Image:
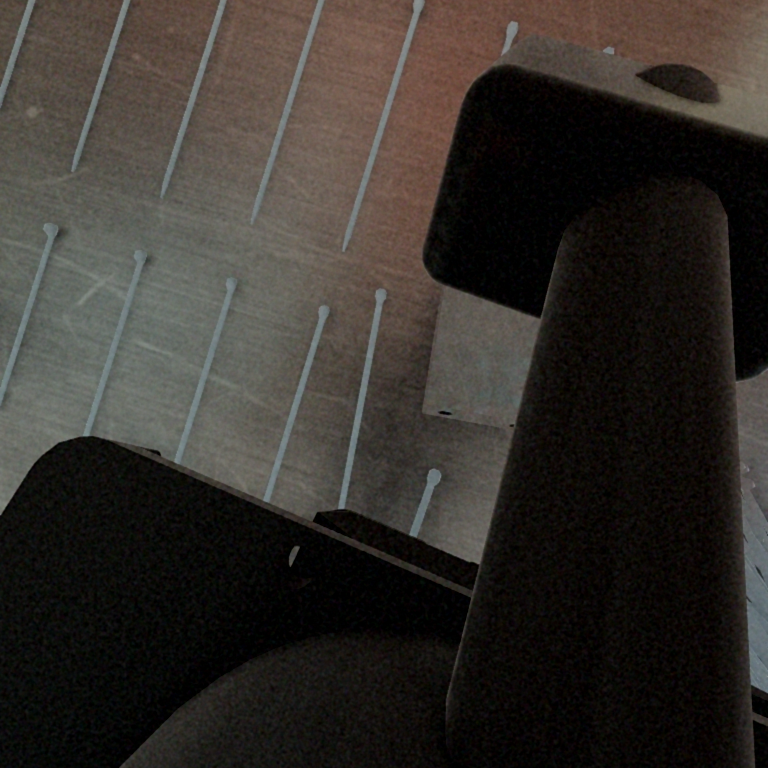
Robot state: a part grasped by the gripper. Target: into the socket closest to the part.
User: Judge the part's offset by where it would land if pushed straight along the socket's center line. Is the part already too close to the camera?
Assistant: No

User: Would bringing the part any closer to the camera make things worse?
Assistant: No

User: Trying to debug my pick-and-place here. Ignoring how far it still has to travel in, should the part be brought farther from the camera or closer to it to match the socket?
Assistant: Closer

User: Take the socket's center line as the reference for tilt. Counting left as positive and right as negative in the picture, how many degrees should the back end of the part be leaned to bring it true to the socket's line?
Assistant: -11°

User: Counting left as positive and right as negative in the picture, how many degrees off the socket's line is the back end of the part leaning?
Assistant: 11°
